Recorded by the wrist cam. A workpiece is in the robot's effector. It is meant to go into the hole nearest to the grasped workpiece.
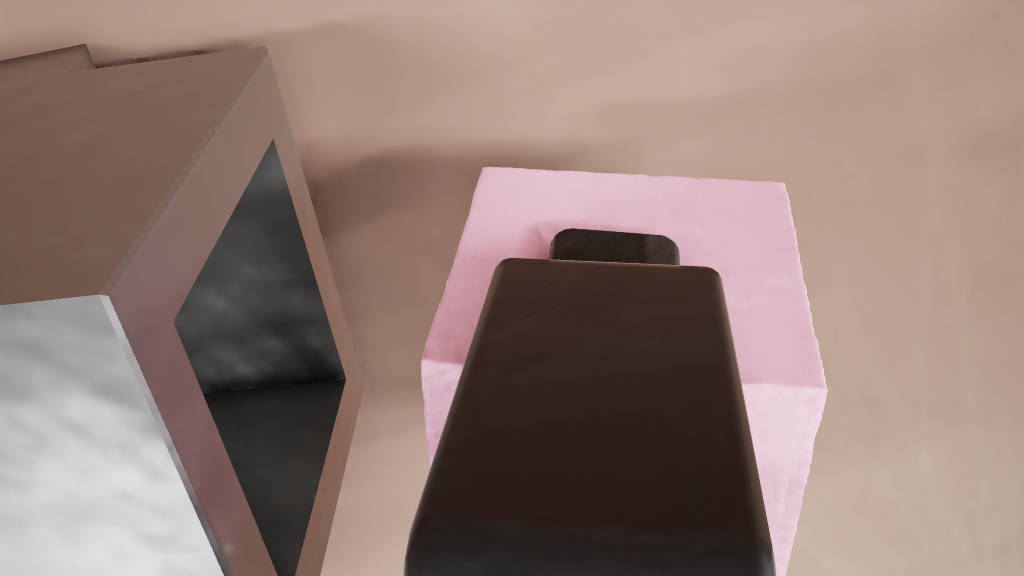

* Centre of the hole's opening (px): (280,357)
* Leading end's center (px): (459,377)
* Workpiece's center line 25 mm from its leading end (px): (589,385)
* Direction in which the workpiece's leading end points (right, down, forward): [-0.99, -0.05, 0.11]
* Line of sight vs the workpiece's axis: 81°
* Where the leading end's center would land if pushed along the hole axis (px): (299,393)
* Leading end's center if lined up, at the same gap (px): (448,340)
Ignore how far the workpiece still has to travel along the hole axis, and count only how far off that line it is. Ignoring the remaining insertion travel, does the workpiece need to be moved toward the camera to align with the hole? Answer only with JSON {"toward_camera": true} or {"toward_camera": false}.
{"toward_camera": true}
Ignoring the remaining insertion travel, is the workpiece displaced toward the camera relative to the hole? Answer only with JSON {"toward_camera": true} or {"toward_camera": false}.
{"toward_camera": false}
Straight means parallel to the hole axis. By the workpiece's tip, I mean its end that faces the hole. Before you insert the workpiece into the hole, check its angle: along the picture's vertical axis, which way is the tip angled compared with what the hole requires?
Up
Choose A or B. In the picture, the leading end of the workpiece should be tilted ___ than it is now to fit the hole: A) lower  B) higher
A
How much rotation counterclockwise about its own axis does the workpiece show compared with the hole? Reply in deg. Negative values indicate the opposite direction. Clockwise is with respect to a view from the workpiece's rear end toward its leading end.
2
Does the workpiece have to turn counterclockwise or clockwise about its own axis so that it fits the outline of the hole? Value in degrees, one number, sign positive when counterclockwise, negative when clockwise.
-2
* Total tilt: 9°
